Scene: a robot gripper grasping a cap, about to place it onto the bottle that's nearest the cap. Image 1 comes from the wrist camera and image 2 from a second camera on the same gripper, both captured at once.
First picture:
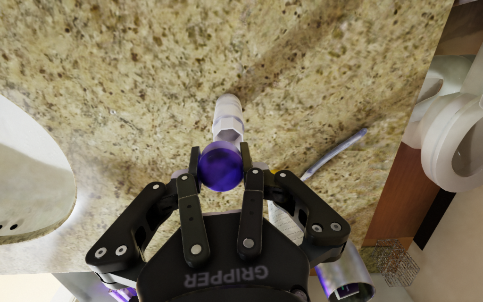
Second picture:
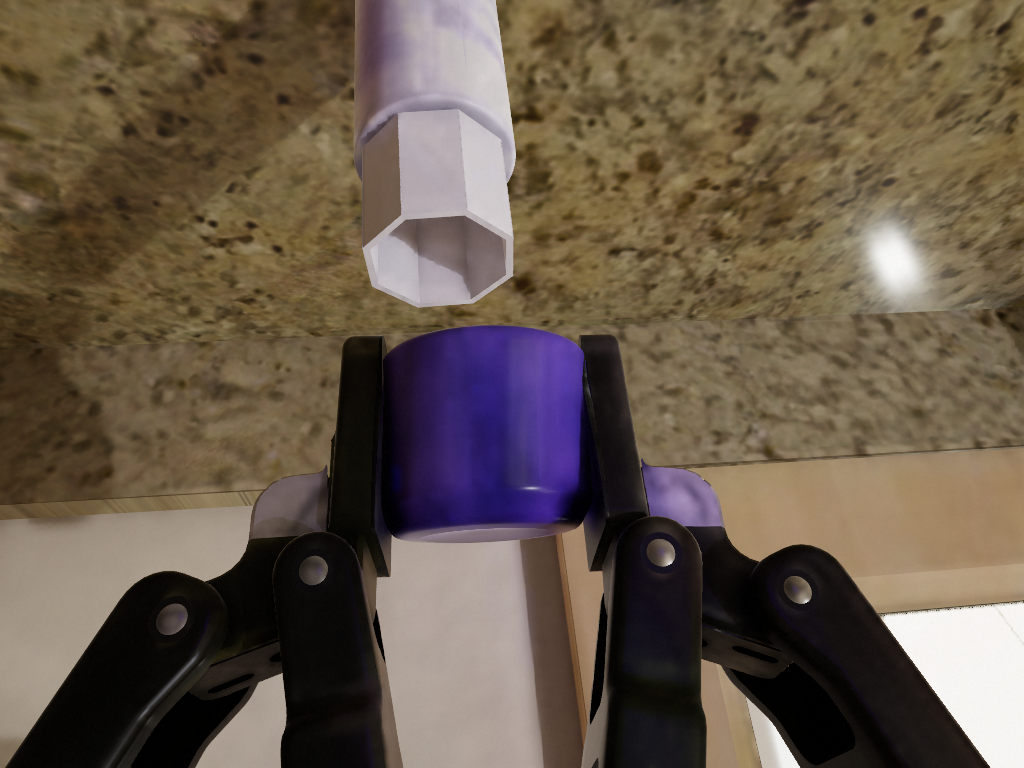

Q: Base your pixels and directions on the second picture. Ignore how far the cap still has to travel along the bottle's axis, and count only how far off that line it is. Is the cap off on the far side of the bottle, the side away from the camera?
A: No

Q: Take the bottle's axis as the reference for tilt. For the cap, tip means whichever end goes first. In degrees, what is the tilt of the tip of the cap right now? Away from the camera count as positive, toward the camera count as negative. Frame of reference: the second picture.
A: -13.4°

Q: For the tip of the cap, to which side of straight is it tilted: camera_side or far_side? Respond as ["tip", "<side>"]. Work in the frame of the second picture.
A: ["tip", "camera_side"]

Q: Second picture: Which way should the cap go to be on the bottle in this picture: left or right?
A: left

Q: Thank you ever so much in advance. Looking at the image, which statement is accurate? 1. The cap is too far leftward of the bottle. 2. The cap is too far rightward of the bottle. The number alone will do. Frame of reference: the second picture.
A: 2

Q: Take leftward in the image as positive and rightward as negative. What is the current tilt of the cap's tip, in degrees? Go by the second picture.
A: -2.3°

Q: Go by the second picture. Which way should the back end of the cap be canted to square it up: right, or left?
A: It should be canted right.

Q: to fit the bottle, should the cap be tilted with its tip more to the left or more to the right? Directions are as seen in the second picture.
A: left
